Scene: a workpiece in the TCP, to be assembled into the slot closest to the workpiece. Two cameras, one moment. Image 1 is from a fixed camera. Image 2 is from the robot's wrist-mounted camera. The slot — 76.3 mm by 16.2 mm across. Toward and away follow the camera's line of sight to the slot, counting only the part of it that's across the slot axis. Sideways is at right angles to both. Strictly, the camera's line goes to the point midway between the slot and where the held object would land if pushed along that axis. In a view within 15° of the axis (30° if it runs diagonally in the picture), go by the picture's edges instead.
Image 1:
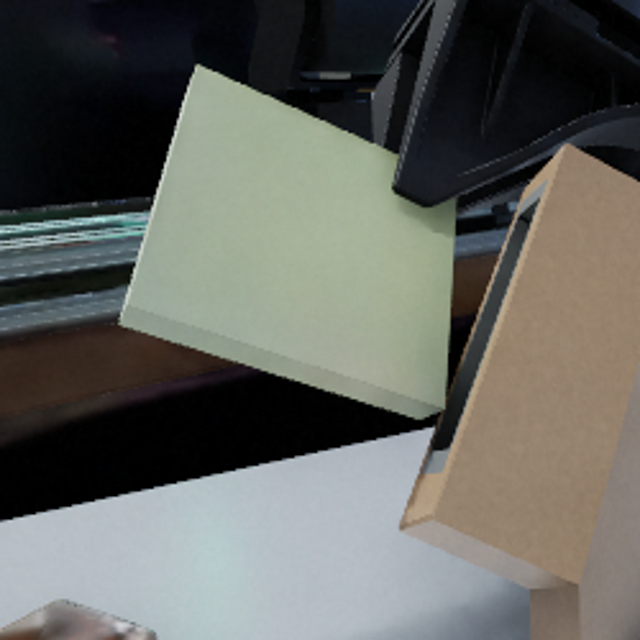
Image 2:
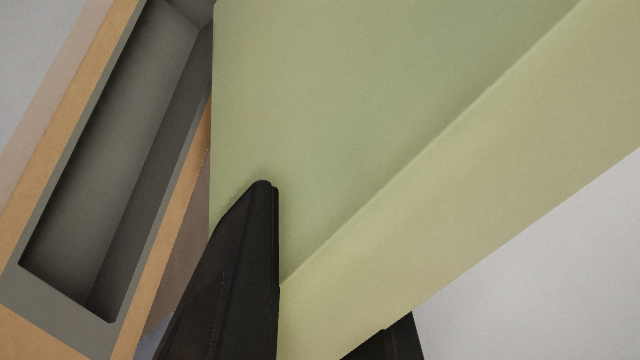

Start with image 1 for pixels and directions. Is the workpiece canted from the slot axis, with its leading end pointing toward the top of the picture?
yes
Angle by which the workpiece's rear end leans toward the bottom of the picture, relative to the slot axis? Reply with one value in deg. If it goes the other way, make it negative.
8
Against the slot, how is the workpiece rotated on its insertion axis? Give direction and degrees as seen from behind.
Anticlockwise 10°
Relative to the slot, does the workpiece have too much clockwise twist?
No.
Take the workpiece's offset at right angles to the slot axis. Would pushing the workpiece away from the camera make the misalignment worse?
Yes
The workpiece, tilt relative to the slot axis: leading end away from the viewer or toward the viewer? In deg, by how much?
away, 13°
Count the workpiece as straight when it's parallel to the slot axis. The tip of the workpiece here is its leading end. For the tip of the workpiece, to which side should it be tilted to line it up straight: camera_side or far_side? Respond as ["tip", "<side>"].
["tip", "camera_side"]
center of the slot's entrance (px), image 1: (487, 319)
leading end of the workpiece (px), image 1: (440, 294)
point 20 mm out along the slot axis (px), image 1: (418, 285)
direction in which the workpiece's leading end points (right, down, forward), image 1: [0.89, 0.28, 0.36]
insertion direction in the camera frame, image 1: [0.89, 0.44, 0.15]
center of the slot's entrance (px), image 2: (151, 101)
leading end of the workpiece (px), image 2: (249, 165)
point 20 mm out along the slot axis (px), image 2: (213, 48)
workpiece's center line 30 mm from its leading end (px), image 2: (355, 40)
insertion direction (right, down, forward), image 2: [-0.63, 0.33, 0.70]
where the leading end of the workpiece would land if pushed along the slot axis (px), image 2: (213, 187)
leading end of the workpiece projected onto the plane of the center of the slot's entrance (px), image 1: (475, 312)
